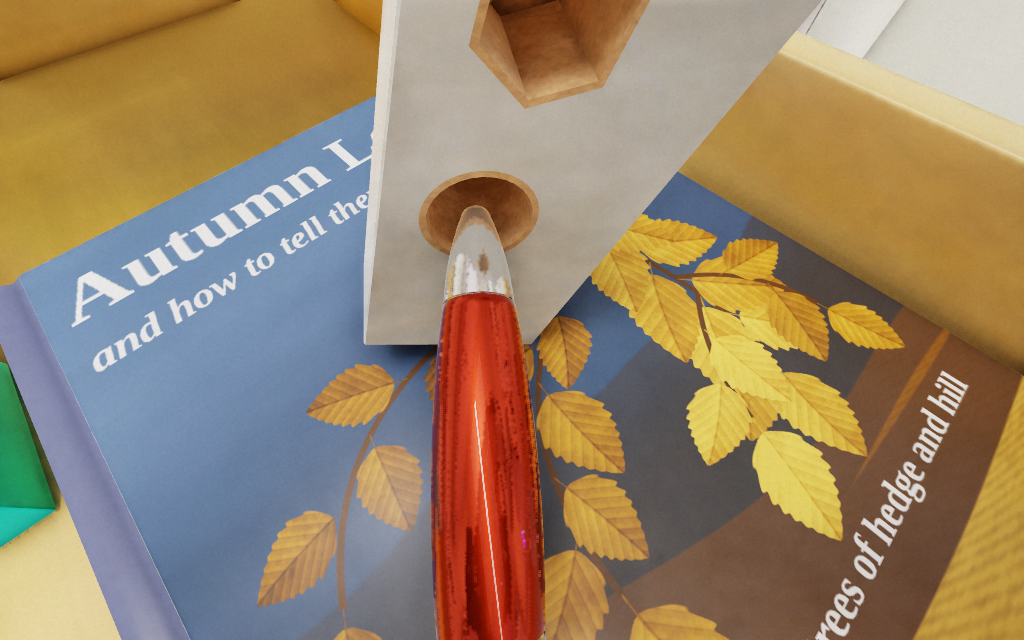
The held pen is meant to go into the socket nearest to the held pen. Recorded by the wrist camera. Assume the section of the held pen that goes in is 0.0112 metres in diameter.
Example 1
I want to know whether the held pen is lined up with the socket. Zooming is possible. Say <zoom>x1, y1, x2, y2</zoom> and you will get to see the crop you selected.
<zoom>290, 130, 730, 570</zoom>
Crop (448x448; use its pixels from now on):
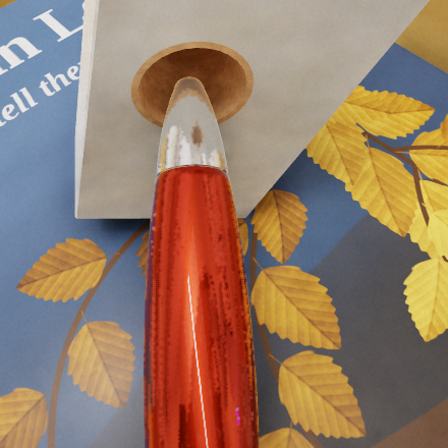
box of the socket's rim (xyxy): [138, 48, 246, 127]
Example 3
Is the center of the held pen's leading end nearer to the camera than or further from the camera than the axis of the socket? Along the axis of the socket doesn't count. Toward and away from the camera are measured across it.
nearer
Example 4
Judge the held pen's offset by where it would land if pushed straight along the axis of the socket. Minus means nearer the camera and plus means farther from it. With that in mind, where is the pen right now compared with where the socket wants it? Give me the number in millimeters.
-2.7 mm
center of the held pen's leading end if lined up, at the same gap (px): (194, 94)
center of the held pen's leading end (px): (189, 83)
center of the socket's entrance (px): (193, 92)
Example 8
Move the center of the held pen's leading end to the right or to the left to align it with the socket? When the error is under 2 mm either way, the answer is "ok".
ok
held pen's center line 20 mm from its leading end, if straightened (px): (210, 200)
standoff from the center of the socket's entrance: 0.6 mm
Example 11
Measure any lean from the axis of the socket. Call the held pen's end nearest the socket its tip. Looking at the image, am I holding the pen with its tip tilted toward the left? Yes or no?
No
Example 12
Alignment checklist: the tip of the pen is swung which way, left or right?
right
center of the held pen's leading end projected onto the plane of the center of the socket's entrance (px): (188, 80)
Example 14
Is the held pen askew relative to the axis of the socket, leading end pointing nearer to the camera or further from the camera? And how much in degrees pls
11 degrees nearer
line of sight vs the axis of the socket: 47 degrees
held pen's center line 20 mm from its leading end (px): (193, 213)
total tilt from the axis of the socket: 13 degrees
